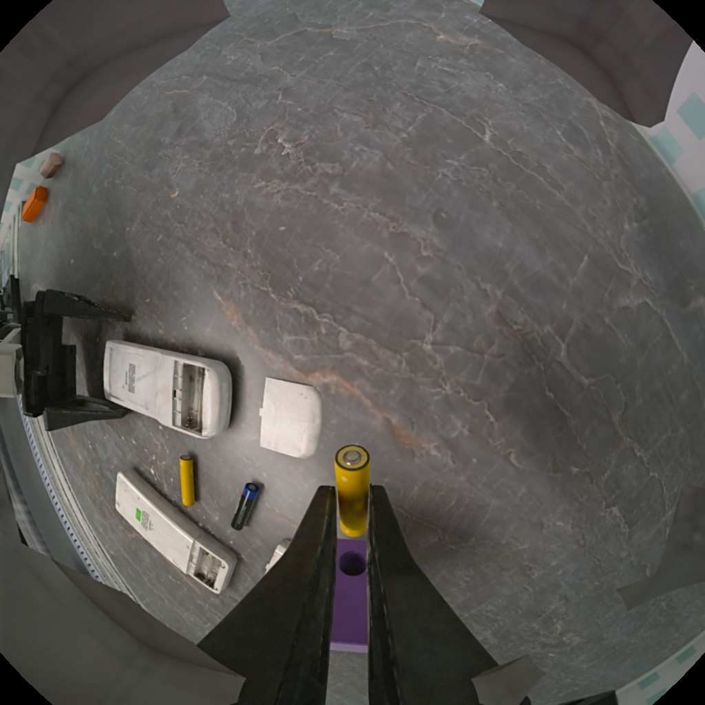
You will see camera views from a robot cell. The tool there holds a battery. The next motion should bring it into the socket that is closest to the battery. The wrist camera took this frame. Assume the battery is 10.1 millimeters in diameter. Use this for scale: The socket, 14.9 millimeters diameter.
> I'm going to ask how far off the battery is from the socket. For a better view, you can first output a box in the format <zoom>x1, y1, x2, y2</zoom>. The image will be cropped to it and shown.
<zoom>250, 430, 440, 620</zoom>
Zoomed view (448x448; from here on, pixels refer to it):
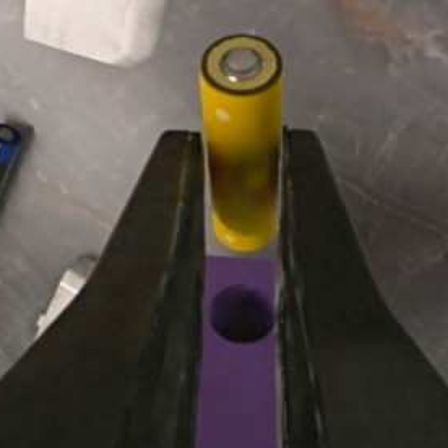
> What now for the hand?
Shift the battery 0.52 cm farther from the camera. Then slide it straight in.
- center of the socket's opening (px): (243, 313)
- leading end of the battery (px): (245, 227)
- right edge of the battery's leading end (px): (277, 228)
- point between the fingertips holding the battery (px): (244, 169)
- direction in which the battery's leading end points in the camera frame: [0.01, 0.86, 0.51]
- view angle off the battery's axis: 27.9 deg
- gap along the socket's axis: 5.00 cm
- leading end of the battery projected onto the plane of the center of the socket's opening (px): (242, 333)
